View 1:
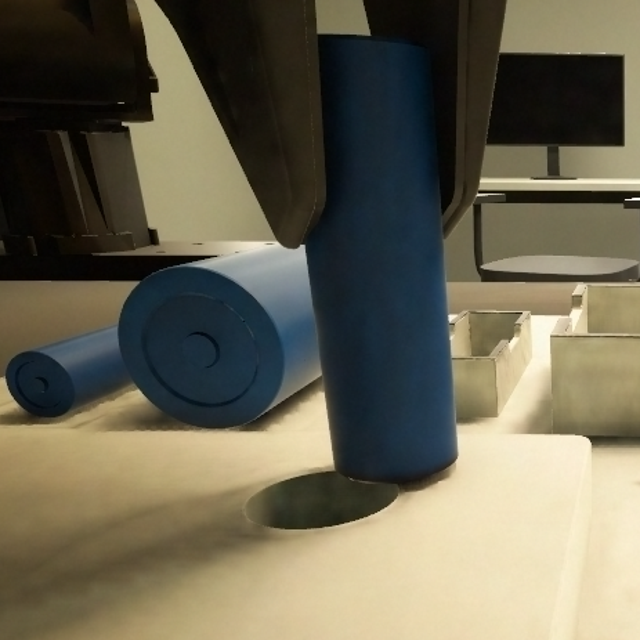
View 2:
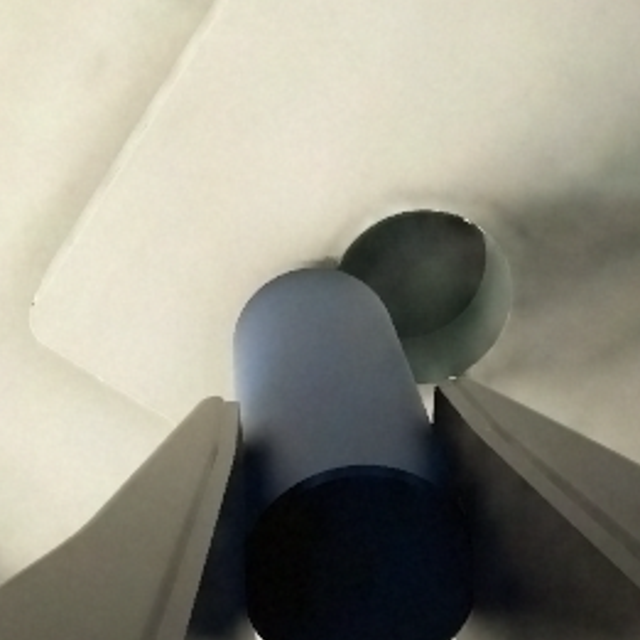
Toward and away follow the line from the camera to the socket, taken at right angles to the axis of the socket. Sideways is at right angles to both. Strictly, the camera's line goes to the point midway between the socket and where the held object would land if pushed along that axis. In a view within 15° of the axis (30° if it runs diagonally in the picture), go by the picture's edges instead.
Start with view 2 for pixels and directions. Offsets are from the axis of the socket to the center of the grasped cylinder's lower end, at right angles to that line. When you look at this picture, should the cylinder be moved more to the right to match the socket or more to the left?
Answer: right
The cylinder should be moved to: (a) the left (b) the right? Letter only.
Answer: b
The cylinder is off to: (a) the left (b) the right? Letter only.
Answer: a
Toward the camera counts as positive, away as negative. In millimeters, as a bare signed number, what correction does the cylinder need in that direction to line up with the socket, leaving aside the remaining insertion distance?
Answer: 1.0
